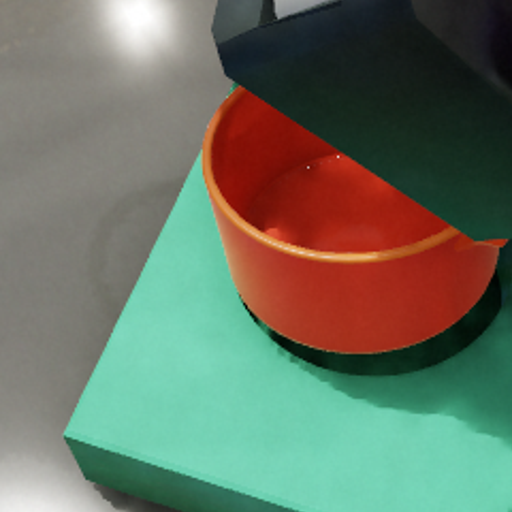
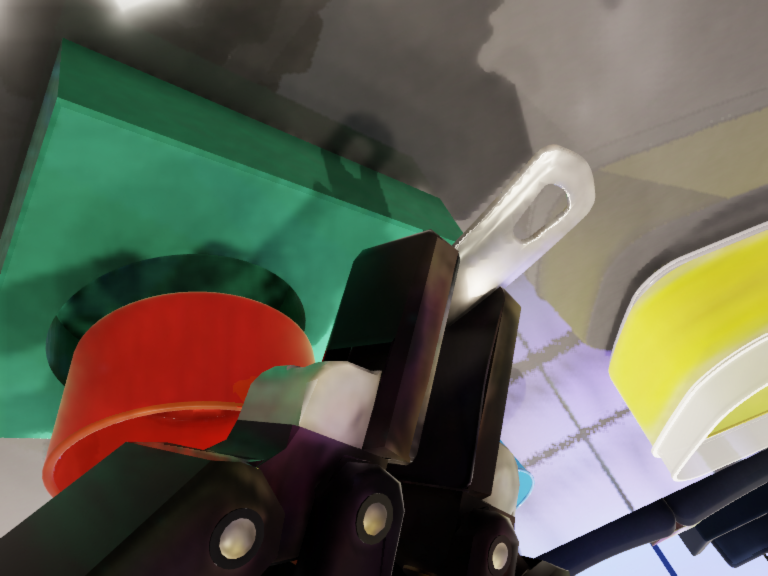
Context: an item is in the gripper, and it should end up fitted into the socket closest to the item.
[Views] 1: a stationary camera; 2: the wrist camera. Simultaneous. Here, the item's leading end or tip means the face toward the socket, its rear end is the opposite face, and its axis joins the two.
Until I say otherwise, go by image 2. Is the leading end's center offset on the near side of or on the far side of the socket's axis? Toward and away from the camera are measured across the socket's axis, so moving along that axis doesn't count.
far side

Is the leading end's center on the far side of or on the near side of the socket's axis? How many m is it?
far side, 0.0030 m
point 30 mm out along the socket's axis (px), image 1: (375, 164)

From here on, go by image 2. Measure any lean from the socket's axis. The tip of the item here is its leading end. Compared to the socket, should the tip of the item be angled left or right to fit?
Left.

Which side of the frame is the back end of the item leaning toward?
Left

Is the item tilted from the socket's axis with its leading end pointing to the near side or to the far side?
near side
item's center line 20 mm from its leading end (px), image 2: (199, 427)
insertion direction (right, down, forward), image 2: [-0.34, -0.70, 0.63]
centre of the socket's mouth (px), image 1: (369, 248)
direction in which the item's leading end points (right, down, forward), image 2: [-0.20, -0.73, 0.65]
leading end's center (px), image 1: (359, 250)
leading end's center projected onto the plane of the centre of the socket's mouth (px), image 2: (199, 349)
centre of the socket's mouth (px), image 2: (187, 344)
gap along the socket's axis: 0.0040 m
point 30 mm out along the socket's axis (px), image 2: (201, 441)
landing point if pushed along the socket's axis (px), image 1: (359, 260)
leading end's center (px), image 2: (201, 360)

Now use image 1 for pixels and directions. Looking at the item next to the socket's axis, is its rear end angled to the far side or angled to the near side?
far side

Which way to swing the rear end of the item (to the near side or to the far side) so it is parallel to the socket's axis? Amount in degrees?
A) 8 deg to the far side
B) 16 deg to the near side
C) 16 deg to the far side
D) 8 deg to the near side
D
